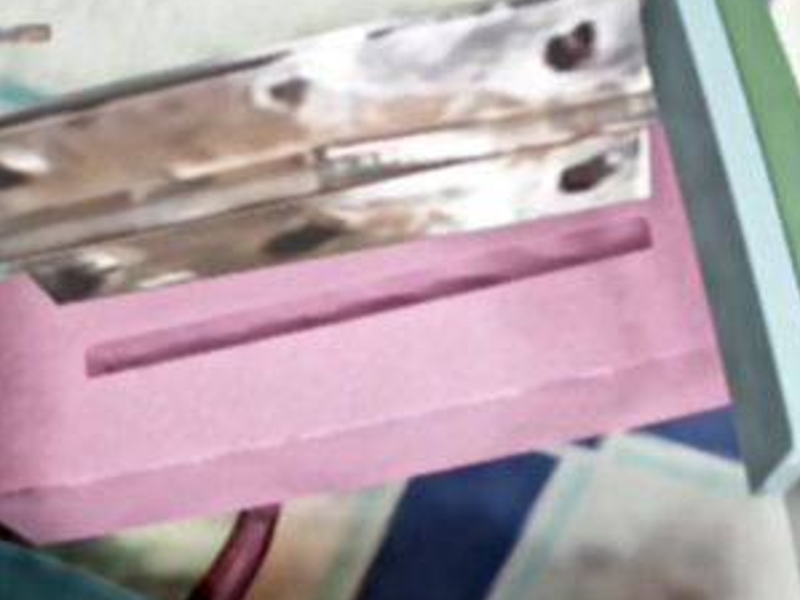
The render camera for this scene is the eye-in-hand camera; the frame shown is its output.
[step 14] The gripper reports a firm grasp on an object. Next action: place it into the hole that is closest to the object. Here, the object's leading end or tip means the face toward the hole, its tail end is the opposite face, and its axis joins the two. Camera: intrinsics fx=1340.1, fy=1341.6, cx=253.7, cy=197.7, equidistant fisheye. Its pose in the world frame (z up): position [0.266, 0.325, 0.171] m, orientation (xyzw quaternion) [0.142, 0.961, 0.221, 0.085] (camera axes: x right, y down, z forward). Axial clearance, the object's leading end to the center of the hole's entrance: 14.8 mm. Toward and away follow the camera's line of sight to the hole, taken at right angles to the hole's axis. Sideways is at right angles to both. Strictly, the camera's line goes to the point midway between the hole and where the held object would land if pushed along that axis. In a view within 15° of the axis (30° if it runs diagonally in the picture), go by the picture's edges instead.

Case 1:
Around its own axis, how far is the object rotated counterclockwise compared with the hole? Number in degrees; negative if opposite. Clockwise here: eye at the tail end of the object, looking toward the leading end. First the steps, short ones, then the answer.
Across its leading end, its midline runs from [56, 303] to [647, 192]
Matched to the hole, that would run from [56, 302] to [647, 193]
So it's rolled about 0°
Answer: 0
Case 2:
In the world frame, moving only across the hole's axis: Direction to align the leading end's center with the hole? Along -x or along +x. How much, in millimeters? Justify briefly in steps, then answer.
Move right ≈ -2.0 mm, along [-0.94, -0.18, -0.28]
Move farther from the camera ≈ 1.8 mm, along [0.33, -0.51, -0.79]
x: -2.0 × -0.94 + 1.8 × 0.33 = 2.5 mm
Answer: 2.5 mm +x
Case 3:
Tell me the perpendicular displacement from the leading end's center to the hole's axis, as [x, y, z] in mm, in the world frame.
[2.5, -0.6, -0.9]
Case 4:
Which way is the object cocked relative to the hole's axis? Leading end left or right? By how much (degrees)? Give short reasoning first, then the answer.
Leading end at [347, 249]
30 mm back along its center line: [299, 106]
If it were straight, that would be at [267, 108]
The difference has a component of 29.0 px right
At about 10.38 px/mm, that's 29.0 / 10.38 = 2.8 mm
Its tail end leans asin(2.8 / 30) = 5° that way, so its leading end points left
Answer: 5° left
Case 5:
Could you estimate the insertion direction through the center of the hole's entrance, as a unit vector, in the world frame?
[0.00, 0.84, -0.54]
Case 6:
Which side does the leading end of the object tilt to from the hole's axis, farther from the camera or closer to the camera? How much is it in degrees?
3° farther
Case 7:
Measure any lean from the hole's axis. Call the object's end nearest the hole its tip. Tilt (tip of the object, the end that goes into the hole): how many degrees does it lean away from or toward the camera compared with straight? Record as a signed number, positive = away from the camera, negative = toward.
3°
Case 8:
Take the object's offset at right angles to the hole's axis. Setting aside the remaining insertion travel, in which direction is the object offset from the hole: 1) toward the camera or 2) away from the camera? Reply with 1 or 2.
1
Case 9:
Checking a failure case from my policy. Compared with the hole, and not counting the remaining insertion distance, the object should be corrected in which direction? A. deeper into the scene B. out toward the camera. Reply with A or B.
A
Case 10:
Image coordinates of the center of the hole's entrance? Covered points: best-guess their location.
[357, 300]
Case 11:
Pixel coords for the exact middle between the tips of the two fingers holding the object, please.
[262, 59]
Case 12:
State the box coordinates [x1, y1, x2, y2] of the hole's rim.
[85, 220, 652, 375]
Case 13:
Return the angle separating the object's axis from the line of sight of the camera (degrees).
29
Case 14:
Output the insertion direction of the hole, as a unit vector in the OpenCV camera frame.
[0.32, 0.49, 0.82]
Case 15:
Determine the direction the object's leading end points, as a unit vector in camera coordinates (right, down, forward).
[0.21, 0.49, 0.85]
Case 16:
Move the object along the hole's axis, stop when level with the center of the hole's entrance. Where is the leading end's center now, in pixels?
[377, 303]
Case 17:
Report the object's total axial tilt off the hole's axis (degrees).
6
